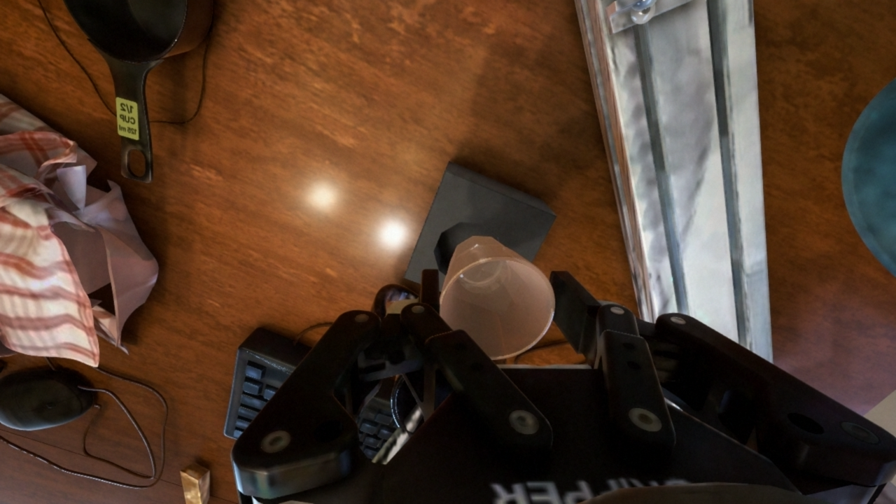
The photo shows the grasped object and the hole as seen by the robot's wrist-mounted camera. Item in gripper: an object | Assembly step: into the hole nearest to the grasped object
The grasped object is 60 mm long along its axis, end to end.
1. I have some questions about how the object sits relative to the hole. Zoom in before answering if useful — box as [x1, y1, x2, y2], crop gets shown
[360, 130, 570, 340]
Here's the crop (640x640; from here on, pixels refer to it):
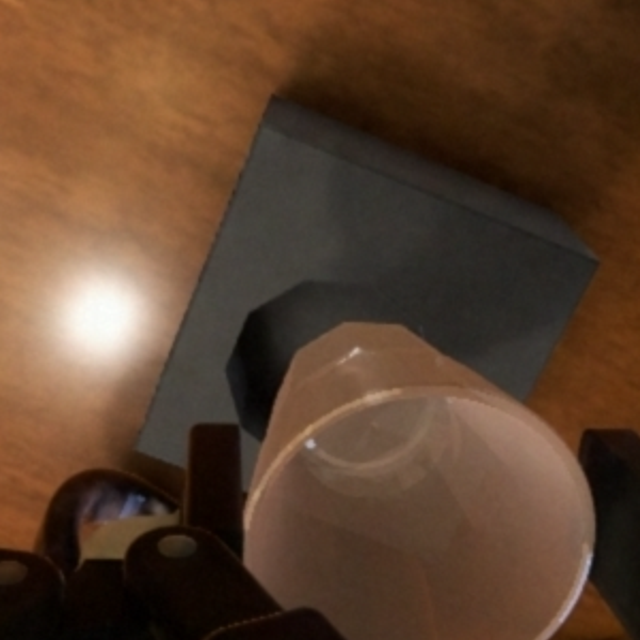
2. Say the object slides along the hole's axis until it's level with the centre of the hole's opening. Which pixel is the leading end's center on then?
(358, 352)
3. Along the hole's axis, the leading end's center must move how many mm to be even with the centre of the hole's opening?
28.7 mm
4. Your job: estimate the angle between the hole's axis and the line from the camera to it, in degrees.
22°
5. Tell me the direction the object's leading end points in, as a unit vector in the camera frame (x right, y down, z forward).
[-0.05, -0.35, 0.94]
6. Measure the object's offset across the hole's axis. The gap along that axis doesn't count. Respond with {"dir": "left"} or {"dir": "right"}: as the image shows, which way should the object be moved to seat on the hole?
{"dir": "left"}
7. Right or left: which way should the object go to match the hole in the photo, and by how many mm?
Left, 6.9 mm
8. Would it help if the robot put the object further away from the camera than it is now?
Yes
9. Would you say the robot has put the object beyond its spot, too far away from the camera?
No
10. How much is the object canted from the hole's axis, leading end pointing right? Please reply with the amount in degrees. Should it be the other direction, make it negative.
-6
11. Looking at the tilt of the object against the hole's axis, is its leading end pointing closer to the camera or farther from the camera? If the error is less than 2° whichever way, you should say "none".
none
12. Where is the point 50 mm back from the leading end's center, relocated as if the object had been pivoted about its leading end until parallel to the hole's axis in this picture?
(376, 526)
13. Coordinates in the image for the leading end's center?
(363, 402)
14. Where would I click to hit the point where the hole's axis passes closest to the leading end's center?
(331, 430)
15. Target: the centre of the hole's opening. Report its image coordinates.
(329, 378)
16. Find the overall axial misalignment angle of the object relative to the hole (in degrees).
6°
